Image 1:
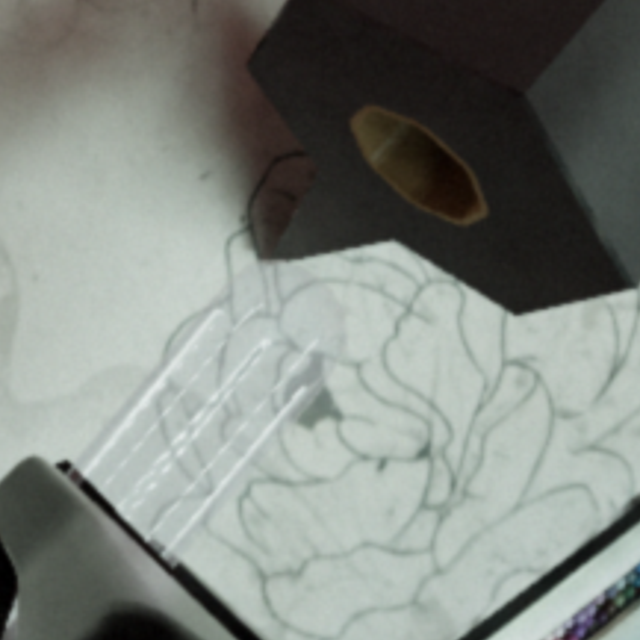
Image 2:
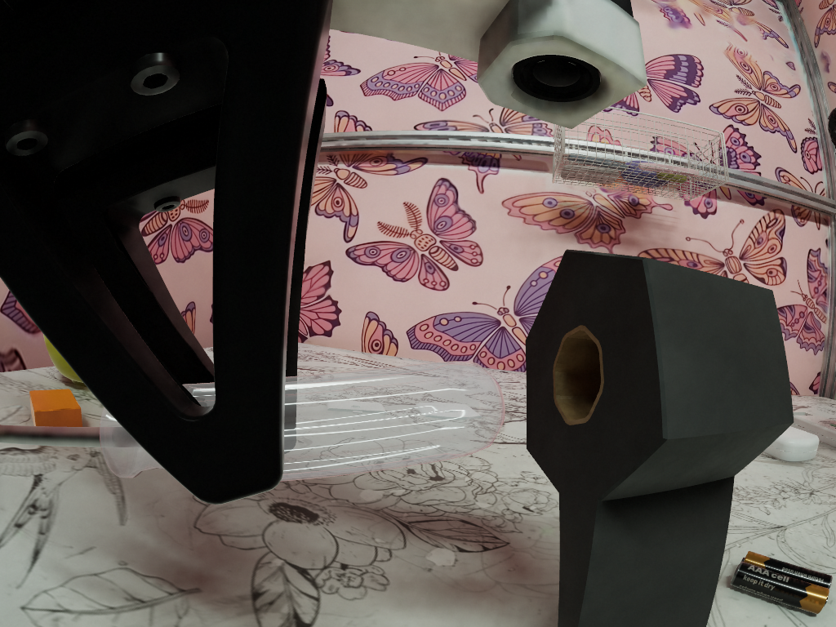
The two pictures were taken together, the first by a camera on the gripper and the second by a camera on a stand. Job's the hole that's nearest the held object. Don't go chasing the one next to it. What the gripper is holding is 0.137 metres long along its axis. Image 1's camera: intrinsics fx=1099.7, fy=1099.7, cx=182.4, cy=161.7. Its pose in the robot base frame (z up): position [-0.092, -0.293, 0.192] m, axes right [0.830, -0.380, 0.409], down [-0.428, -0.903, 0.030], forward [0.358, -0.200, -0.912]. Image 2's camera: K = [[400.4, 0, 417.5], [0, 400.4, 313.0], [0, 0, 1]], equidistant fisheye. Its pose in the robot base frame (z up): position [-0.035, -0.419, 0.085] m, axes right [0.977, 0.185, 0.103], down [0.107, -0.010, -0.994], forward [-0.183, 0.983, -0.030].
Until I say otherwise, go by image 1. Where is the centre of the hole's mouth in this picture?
(416, 166)

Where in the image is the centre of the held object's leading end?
(318, 279)

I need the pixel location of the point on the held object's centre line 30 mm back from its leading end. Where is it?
(170, 456)

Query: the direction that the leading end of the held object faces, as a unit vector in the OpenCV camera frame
[0.65, -0.75, 0.08]

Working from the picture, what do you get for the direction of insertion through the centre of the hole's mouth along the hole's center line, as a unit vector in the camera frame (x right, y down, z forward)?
[0.67, -0.69, 0.28]

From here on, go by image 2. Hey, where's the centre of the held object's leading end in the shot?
(497, 402)

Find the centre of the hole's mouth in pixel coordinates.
(575, 375)

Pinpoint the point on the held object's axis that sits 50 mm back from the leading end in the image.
(232, 434)

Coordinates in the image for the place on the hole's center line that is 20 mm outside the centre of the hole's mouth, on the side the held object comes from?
(489, 371)

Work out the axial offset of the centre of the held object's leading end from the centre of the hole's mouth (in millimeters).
18.5 mm

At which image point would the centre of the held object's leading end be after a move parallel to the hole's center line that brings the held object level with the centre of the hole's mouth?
(578, 404)

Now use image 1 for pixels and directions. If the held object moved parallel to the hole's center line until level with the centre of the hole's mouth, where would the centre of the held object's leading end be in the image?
(404, 181)

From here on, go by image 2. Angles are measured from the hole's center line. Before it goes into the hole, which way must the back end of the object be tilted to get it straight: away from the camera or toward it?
The back end must be tilted 4° away from the camera.

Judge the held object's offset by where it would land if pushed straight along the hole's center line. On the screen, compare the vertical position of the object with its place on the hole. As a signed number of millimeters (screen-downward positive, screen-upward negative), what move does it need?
-6.0 mm

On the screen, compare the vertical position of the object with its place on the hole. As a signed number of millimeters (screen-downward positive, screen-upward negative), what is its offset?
+6.0 mm

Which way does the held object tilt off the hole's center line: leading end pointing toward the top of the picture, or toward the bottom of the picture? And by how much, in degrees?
Up, 11 degrees

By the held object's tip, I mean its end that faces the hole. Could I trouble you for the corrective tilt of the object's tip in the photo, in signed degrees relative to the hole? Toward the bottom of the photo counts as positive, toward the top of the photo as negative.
+11°
